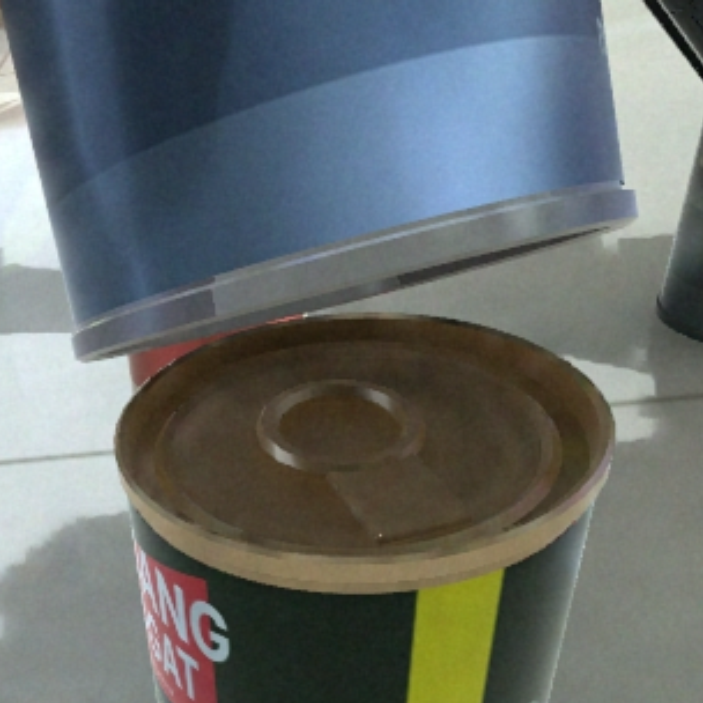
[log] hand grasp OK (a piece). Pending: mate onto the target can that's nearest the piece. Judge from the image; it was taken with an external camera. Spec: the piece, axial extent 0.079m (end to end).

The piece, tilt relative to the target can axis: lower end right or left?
Right
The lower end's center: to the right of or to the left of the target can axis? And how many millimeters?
Left, 1.8 mm
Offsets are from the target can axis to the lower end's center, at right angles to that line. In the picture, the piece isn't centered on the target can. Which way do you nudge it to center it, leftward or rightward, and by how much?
Rightward, 1.8 mm
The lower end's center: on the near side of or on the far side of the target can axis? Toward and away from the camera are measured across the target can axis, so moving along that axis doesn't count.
Near side
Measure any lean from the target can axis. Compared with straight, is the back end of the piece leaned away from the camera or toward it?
Away from the camera
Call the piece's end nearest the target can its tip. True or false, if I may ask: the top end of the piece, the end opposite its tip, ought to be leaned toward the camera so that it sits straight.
True
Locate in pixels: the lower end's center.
(331, 301)
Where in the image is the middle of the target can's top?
(346, 413)
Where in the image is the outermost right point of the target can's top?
(614, 406)
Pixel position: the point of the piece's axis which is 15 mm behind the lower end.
(303, 150)
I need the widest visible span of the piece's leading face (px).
580 px
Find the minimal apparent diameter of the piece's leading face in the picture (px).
18 px
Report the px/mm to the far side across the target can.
4.6
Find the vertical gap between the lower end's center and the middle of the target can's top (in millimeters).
14.1 mm
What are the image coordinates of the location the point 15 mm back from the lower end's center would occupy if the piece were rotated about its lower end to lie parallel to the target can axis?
(333, 148)
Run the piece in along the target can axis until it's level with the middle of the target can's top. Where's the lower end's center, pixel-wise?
(329, 420)
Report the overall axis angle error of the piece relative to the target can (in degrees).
28 deg
